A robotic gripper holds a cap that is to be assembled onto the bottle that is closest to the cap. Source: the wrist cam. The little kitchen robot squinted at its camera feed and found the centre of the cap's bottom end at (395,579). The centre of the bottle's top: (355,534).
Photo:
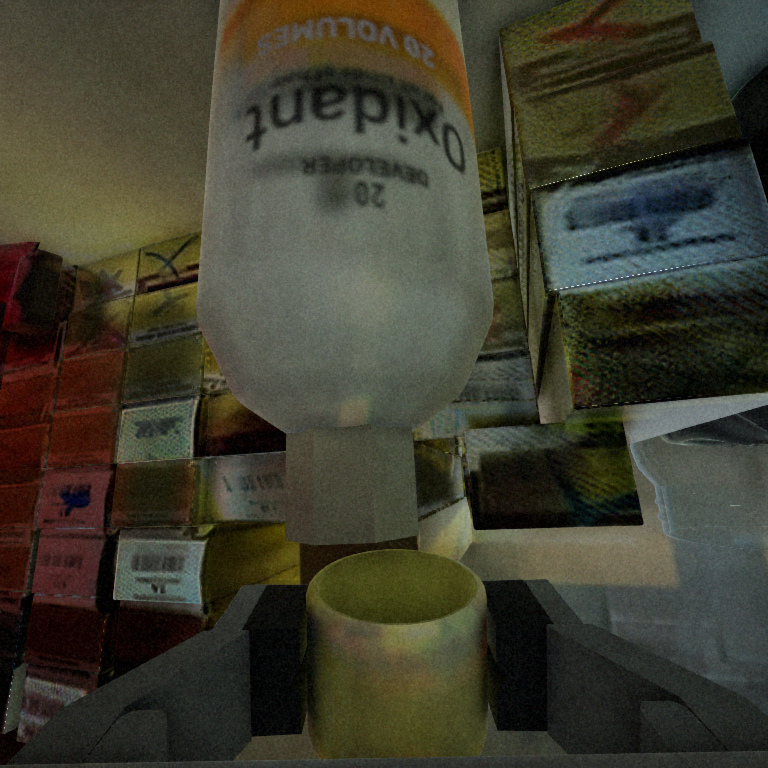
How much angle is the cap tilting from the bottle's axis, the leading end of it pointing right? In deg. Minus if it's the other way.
1
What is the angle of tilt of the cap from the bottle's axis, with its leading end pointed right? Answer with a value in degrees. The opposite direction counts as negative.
1
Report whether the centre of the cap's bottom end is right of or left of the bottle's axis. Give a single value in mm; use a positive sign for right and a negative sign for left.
7.6
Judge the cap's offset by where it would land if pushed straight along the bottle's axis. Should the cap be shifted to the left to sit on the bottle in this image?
Yes
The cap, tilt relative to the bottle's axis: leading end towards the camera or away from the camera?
towards
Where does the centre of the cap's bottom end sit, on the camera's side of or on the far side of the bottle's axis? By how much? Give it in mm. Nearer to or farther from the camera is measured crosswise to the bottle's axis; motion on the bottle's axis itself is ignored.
camera's side, 4.9 mm
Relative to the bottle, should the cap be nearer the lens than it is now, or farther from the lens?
Farther
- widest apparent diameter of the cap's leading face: 180 px
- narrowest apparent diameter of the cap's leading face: 84 px
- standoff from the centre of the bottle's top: 8.1 mm
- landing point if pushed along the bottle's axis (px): (393,535)
